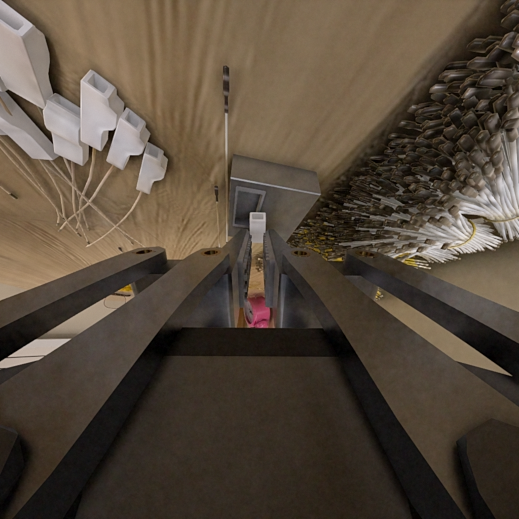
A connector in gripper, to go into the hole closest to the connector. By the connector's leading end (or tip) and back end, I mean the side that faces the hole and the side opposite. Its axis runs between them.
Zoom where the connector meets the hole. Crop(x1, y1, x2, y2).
crop(210, 170, 310, 270)
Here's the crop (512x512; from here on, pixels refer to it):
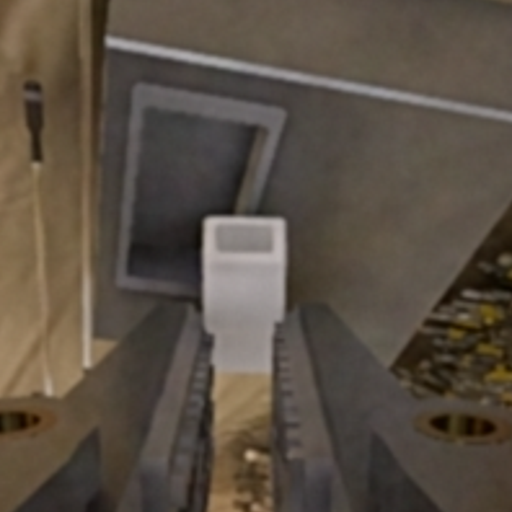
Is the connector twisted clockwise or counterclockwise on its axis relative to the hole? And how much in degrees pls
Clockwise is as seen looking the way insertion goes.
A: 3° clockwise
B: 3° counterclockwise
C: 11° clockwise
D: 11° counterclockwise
D
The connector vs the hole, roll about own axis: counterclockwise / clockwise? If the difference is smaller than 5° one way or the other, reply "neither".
Counterclockwise
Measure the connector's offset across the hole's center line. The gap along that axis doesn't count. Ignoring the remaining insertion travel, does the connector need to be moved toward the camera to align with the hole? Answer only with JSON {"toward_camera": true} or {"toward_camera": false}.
{"toward_camera": true}
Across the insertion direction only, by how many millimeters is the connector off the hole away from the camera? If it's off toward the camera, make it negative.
+10.0 mm
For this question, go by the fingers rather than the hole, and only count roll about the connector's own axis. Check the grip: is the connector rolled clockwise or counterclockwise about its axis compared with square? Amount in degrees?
0°
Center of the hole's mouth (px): (188, 211)
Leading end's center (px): (244, 282)
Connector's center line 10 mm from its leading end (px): (243, 344)
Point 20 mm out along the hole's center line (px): (182, 345)
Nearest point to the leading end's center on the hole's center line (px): (187, 232)
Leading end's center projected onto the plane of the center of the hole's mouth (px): (244, 262)
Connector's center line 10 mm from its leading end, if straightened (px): (243, 344)
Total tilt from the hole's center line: 0°
